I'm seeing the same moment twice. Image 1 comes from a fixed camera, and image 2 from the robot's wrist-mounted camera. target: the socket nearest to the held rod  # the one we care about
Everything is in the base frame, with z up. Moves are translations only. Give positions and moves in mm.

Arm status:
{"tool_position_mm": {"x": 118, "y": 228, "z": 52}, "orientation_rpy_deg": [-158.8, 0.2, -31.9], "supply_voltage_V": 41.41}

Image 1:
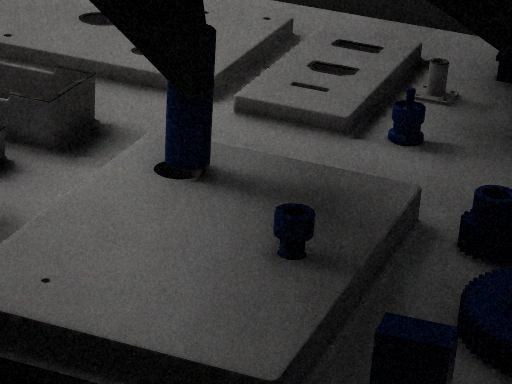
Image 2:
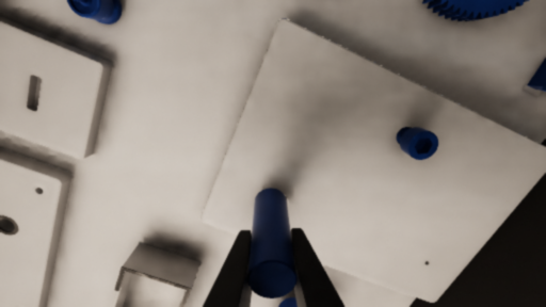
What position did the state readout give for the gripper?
{"x": 118, "y": 228, "z": 52}
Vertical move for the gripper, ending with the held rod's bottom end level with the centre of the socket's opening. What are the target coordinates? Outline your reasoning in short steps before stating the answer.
Now at {"x": 118, "y": 228, "z": 52}
Move by {"x": 0, "y": 0, "z": -3}
x: 118 + 0 = 118
y: 228 + 0 = 228
z: 52 - 3 = 49
Answer: {"x": 118, "y": 228, "z": 49}
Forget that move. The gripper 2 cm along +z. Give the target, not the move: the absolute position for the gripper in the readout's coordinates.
{"x": 118, "y": 228, "z": 72}
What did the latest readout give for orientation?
[-158.8, 0.2, -31.9]
